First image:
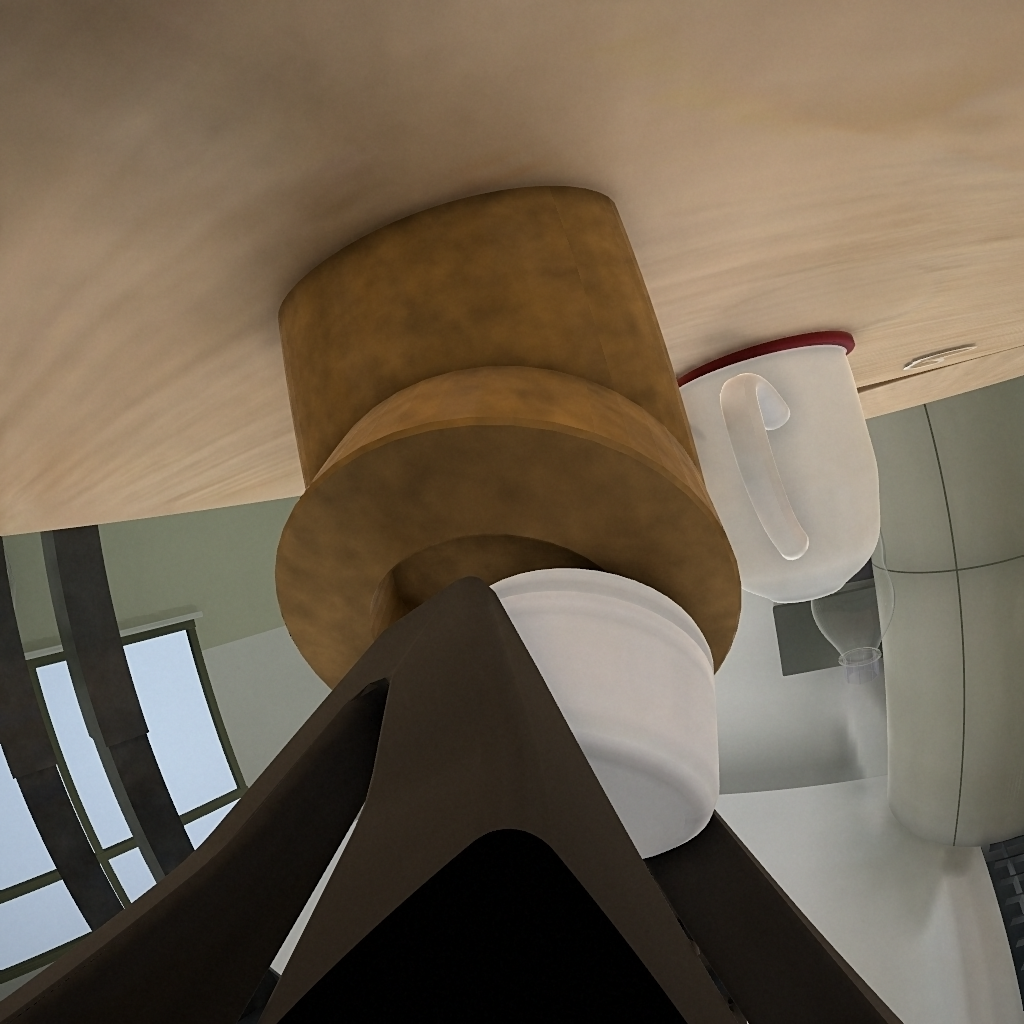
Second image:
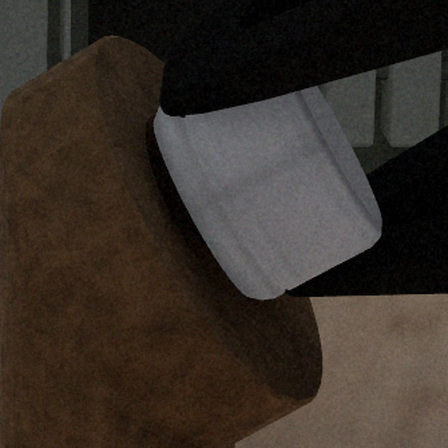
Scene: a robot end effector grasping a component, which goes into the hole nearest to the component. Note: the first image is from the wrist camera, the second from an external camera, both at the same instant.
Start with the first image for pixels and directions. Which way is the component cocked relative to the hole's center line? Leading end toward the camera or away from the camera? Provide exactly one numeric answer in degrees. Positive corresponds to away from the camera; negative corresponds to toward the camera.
0

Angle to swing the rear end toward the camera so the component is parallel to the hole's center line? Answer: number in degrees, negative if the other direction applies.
0

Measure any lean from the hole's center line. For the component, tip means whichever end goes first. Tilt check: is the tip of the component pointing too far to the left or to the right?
right

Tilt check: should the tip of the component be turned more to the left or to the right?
left

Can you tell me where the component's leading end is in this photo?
(579, 657)

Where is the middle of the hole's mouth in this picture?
(502, 643)

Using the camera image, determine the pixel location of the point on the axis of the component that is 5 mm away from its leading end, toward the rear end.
(574, 689)

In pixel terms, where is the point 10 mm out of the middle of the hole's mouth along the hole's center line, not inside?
(495, 706)

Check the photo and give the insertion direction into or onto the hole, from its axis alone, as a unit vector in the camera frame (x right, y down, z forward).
[0.06, -0.56, 0.83]

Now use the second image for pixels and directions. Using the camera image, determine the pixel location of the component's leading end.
(202, 208)

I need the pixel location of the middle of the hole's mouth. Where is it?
(211, 217)

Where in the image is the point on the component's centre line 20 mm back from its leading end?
(324, 142)

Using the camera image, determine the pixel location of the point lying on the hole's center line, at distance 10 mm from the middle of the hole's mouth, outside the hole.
(268, 184)

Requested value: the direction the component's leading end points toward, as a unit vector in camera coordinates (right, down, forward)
[-0.87, 0.46, 0.15]

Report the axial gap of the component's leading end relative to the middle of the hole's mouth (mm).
2.3 mm

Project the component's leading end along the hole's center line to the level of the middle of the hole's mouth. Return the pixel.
(188, 216)

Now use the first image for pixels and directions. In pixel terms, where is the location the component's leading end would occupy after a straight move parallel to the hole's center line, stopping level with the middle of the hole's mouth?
(579, 643)

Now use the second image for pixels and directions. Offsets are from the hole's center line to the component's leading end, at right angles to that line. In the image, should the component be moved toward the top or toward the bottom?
Bottom

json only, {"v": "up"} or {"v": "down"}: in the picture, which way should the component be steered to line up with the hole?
{"v": "down"}
